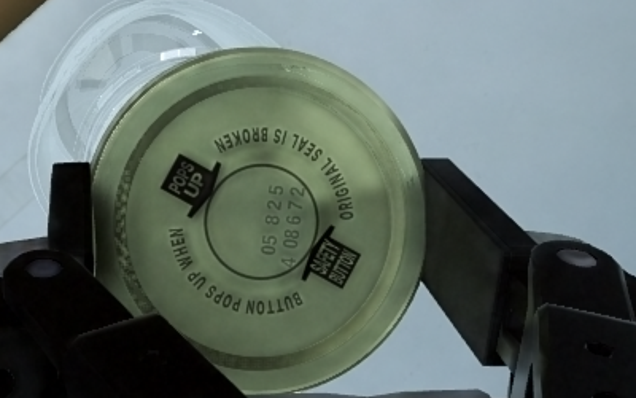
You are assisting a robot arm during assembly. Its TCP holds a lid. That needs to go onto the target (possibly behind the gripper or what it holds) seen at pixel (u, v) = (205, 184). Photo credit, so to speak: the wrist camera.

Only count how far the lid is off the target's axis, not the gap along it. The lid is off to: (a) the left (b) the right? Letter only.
b
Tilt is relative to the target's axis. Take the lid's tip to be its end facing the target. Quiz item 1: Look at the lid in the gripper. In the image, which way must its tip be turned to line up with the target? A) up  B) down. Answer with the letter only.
A
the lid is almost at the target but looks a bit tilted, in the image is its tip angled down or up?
its tip is angled down.
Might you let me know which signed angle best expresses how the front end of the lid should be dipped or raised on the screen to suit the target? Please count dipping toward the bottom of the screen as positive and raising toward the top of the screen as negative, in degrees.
-5°
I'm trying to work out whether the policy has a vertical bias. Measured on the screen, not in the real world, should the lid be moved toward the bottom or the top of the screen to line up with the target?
Bottom
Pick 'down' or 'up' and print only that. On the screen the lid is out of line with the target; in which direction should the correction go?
down
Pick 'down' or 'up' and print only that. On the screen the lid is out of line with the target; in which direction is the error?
up
